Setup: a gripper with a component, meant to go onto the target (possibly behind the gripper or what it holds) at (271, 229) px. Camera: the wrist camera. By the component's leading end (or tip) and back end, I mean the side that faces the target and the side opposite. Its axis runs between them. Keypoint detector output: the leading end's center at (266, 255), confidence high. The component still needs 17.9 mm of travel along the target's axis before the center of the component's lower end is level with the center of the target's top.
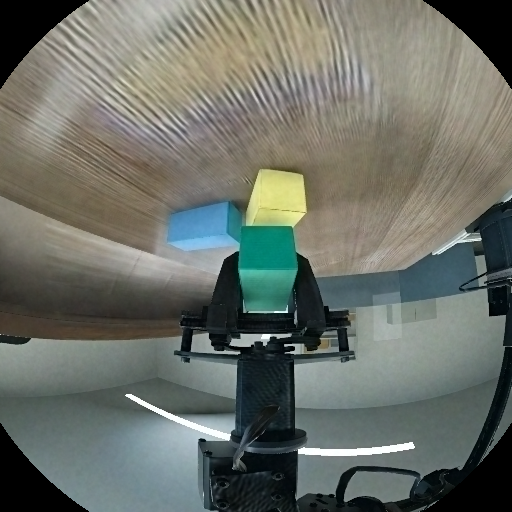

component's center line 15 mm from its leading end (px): (266, 275)
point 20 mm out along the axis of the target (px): (271, 258)
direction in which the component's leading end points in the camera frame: [0.02, -0.82, 0.57]
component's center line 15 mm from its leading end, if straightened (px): (266, 277)
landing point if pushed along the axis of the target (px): (265, 230)
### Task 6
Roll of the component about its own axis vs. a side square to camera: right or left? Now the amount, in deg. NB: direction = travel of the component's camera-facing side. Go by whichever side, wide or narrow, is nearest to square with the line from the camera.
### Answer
1° right
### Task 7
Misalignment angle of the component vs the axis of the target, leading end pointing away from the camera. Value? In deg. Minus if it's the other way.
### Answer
20
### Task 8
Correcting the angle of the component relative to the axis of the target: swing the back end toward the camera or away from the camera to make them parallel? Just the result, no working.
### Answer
away
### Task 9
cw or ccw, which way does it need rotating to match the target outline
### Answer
cw
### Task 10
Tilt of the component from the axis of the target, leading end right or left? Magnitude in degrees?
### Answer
0°
